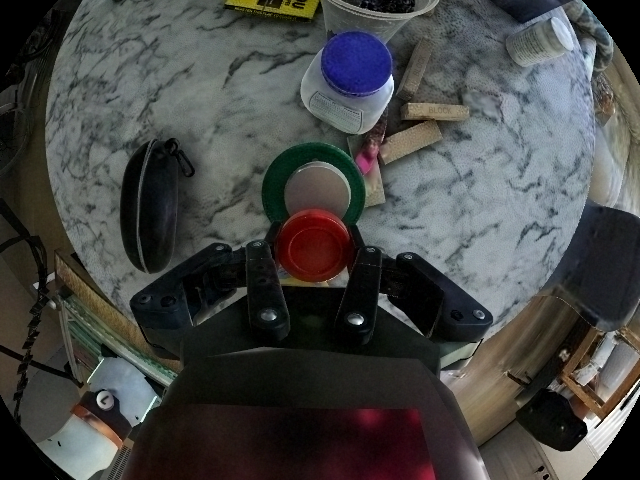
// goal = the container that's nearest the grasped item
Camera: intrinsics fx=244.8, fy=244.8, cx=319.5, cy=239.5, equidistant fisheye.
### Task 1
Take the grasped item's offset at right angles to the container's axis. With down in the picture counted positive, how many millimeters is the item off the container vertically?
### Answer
27.0 mm

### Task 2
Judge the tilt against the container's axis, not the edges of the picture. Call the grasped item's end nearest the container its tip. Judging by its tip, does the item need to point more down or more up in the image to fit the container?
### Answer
down

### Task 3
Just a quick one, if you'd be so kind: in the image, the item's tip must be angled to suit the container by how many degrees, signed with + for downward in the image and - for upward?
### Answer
+5°

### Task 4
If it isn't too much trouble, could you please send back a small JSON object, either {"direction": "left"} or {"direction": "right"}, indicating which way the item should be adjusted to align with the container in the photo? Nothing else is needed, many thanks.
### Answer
{"direction": "right"}

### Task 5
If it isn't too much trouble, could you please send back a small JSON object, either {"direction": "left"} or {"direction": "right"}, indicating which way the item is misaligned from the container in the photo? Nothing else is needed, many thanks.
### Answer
{"direction": "left"}

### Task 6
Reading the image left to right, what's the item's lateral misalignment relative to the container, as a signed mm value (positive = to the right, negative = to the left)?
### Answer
-1.8 mm
